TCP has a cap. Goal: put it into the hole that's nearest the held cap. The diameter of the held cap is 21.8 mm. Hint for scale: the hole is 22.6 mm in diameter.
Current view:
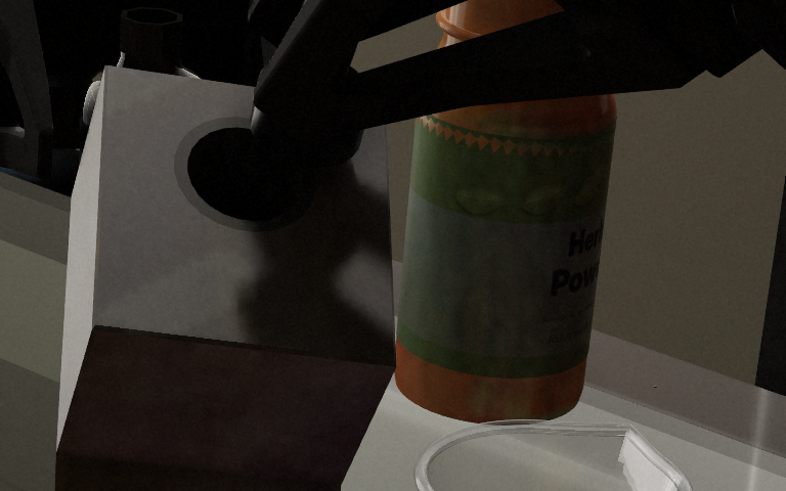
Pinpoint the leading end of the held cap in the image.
(305, 133)

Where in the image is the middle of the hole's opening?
(245, 173)

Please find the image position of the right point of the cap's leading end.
(359, 148)

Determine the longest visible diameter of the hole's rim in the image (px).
118 px

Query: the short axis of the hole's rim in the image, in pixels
90 px

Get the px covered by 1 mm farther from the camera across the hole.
4.0

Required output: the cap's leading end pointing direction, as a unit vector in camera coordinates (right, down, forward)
[-0.19, 0.71, 0.68]

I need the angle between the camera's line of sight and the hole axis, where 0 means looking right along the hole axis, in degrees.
40°

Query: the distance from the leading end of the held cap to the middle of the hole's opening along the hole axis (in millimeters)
4.7 mm

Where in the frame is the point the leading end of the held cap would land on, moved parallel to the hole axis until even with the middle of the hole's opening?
(299, 148)

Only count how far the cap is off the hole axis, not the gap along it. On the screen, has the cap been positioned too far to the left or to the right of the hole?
It has been positioned too far to the right.

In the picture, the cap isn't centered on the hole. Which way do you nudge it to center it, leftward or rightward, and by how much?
Leftward, 8.2 mm

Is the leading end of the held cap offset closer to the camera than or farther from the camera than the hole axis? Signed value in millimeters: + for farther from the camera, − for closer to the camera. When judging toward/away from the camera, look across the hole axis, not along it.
+10.7

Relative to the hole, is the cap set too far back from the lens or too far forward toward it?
Too far back from the lens, 10.7 mm.

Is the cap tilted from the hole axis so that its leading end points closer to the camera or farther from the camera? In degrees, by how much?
closer, 8°

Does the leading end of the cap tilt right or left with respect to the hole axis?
right

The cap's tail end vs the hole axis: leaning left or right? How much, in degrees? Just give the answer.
left, 6°

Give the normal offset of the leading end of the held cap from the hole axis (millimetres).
13.5 mm
